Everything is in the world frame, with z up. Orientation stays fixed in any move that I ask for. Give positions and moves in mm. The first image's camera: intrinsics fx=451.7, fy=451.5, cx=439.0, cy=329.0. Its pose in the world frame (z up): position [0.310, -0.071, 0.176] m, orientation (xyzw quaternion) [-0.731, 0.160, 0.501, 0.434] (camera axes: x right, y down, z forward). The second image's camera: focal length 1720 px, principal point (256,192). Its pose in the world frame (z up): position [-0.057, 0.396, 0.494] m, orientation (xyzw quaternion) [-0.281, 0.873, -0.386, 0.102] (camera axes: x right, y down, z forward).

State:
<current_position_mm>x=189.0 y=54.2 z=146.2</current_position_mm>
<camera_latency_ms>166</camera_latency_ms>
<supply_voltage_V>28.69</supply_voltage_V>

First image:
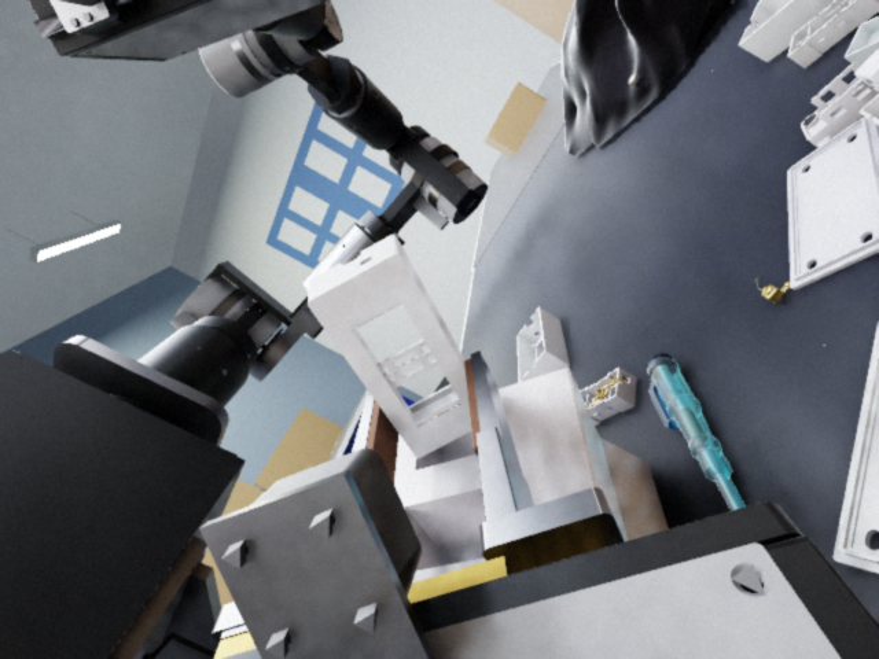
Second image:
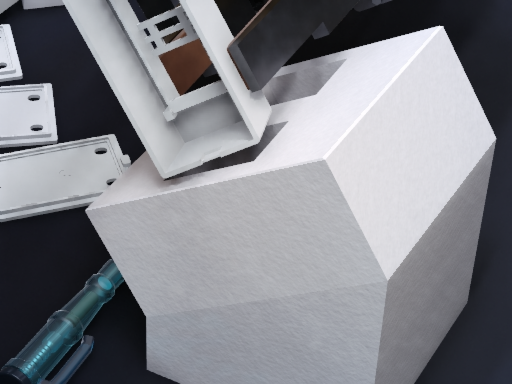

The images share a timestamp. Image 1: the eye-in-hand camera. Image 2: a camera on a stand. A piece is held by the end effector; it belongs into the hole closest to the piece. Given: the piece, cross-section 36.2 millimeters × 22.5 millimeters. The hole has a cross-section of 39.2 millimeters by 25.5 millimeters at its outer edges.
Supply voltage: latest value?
28.69 V
